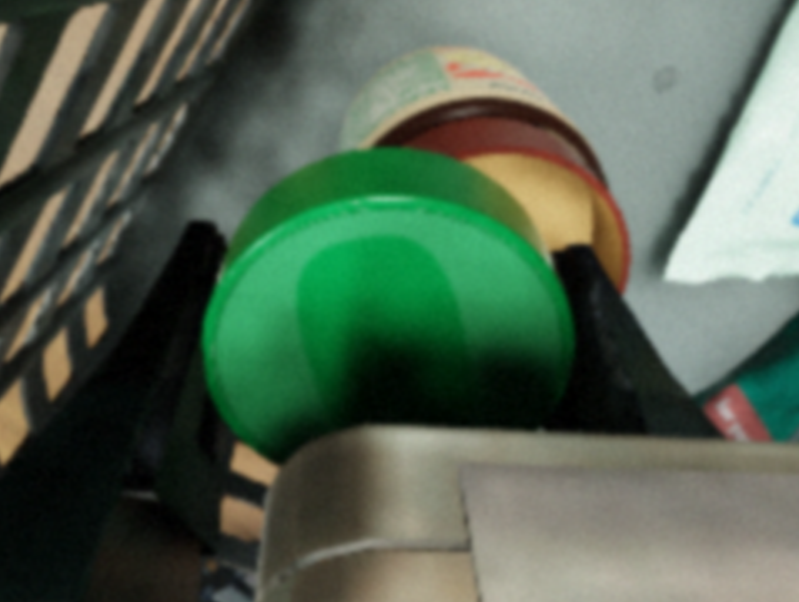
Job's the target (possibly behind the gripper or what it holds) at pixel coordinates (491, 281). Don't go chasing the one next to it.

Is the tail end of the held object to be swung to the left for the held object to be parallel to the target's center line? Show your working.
Leading end at [388, 303]
20 mm back along its center line: [390, 365]
If it were straight, that would be at [394, 363]
The difference has a component of 4.2 px to the left
At about 5.59 px/mm, that's 4.2 / 5.59 = 0.8 mm
Its tail end leans asin(0.8 / 20) = 2° that way, so its leading end points to the right
Answer: No
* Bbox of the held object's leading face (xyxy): [222, 146, 550, 425]
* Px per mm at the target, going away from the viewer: 4.1
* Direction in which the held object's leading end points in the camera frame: [-0.05, -0.50, 0.86]
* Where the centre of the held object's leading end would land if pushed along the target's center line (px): [387, 296]
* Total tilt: 2°
